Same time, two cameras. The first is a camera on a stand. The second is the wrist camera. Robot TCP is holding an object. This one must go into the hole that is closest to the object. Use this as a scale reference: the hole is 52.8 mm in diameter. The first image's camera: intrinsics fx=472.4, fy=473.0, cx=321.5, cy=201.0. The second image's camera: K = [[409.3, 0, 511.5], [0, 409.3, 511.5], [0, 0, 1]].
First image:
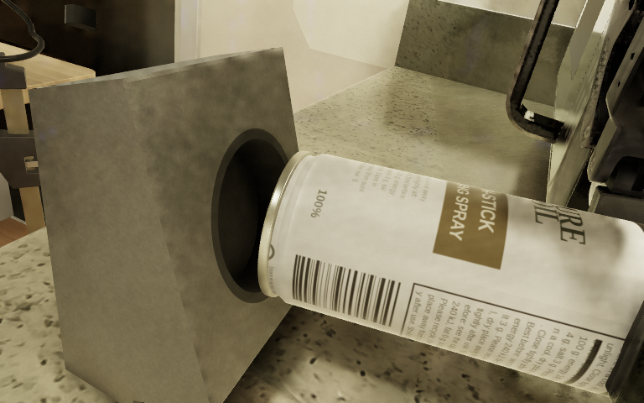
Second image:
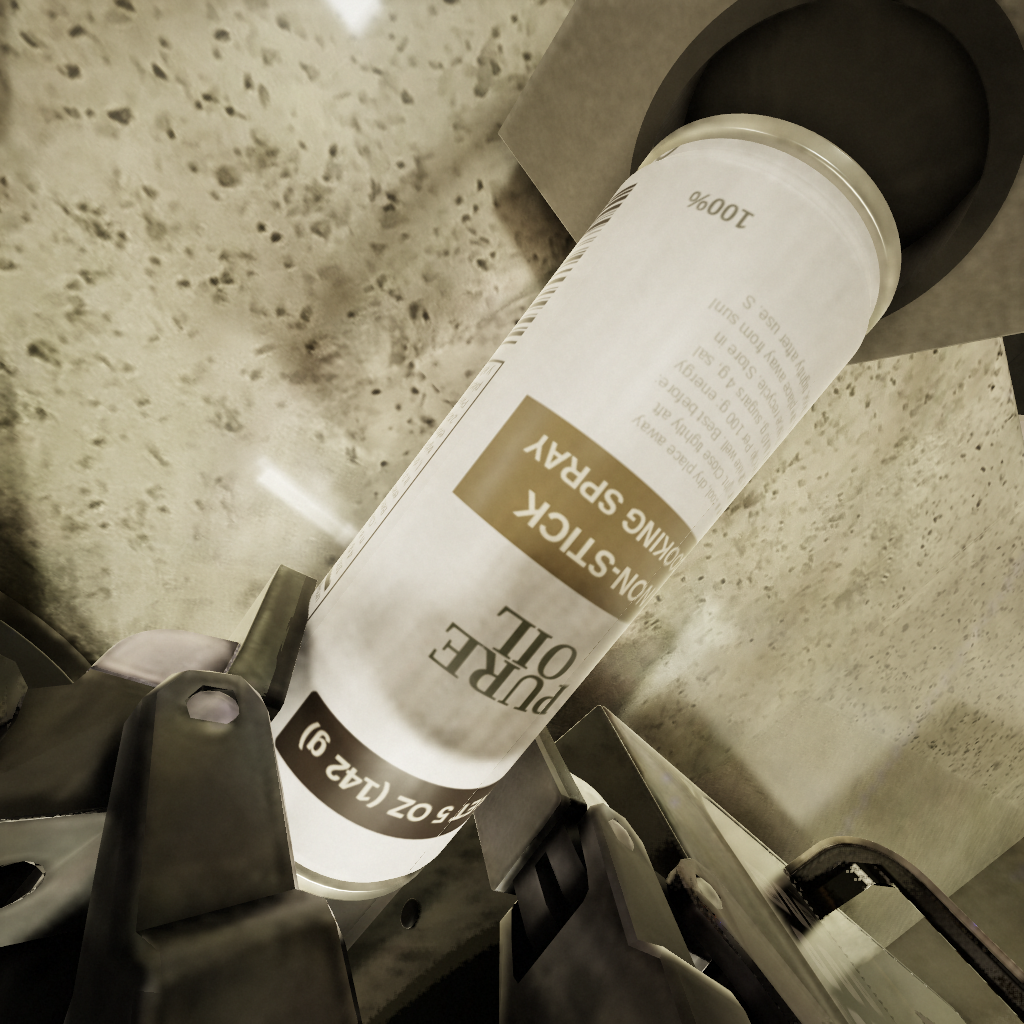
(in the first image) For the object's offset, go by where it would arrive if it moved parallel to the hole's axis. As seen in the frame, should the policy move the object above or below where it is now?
Above
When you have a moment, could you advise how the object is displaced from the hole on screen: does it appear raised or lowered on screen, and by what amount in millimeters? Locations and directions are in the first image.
Lowered, 2.3 mm
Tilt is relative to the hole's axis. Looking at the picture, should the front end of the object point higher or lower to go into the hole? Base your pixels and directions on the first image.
lower
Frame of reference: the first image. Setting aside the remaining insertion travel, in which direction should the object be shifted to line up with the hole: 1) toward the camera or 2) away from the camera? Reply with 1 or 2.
1
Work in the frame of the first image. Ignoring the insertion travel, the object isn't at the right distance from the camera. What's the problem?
It's too far from the camera.
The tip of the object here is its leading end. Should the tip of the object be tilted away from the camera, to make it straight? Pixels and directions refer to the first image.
Yes
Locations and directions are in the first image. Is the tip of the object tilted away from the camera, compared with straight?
No
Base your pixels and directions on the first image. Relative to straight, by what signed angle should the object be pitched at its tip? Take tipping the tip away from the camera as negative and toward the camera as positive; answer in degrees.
-10.1°
